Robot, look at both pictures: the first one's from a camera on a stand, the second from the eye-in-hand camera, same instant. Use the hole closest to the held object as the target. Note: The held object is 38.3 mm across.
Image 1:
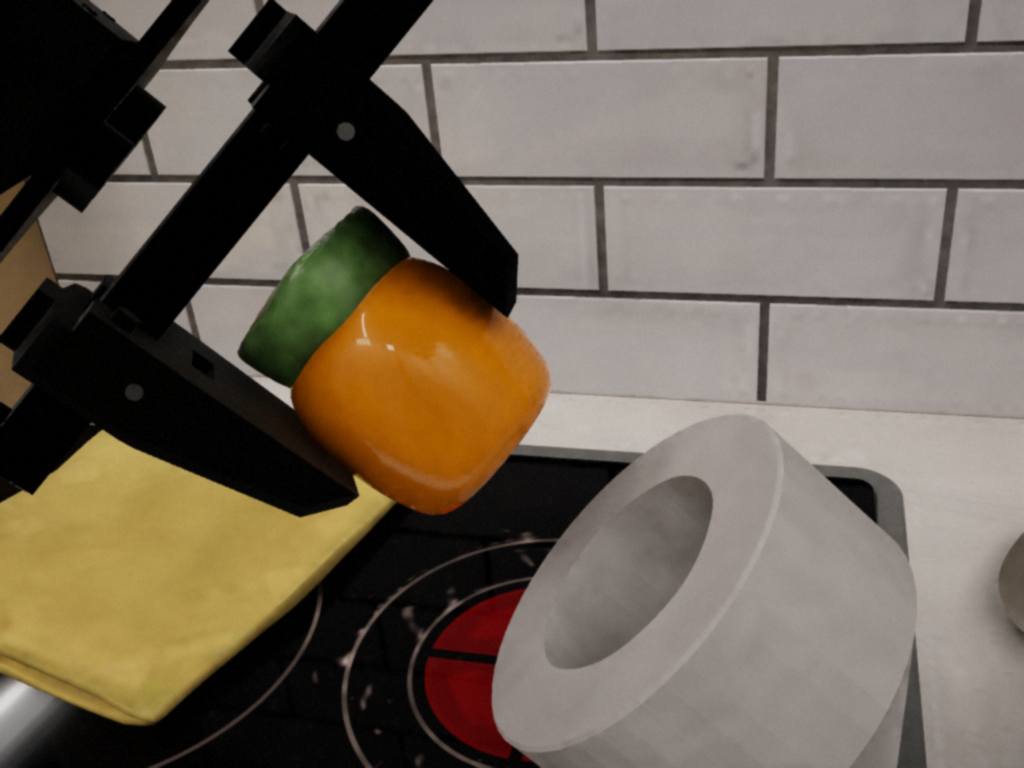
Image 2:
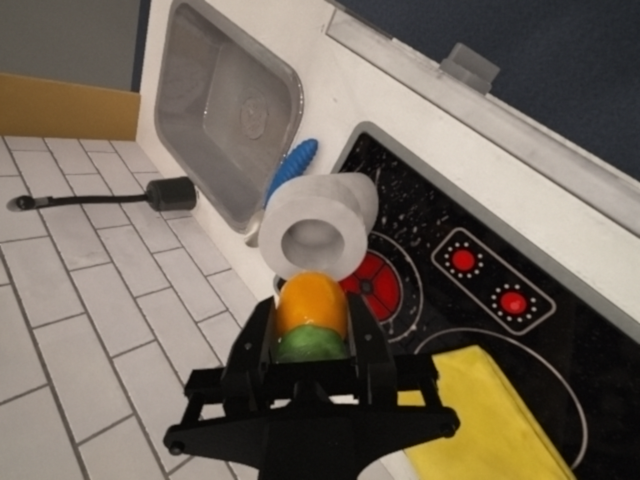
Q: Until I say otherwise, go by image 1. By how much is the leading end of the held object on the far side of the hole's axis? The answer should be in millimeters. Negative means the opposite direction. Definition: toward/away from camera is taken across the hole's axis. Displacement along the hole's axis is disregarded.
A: 10.0
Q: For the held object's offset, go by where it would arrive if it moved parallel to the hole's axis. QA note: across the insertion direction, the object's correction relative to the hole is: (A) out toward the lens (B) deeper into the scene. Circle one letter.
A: A
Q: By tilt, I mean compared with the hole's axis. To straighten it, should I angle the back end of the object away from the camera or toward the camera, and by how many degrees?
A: Toward the camera, 8 degrees
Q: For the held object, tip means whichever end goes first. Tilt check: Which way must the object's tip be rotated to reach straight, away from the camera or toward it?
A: The tip must be rotated 8° away from the camera.
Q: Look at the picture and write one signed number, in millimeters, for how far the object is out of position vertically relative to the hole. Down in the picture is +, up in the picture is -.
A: -1.6 mm
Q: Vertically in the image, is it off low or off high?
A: High
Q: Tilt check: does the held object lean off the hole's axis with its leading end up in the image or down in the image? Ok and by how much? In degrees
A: down, 1°
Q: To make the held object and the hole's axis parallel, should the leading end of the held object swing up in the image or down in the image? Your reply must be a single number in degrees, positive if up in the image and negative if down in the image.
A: 1
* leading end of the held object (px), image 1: [500, 453]
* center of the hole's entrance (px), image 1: [624, 569]
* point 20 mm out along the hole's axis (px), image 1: [539, 498]
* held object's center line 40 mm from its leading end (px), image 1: [324, 302]
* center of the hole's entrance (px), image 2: [312, 245]
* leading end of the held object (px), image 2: [312, 287]
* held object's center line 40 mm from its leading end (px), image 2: [312, 350]
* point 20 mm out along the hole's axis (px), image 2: [312, 265]
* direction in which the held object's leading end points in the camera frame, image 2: [-0.01, -0.67, 0.74]
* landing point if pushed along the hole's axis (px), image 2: [313, 258]
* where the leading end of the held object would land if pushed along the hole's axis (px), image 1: [612, 547]
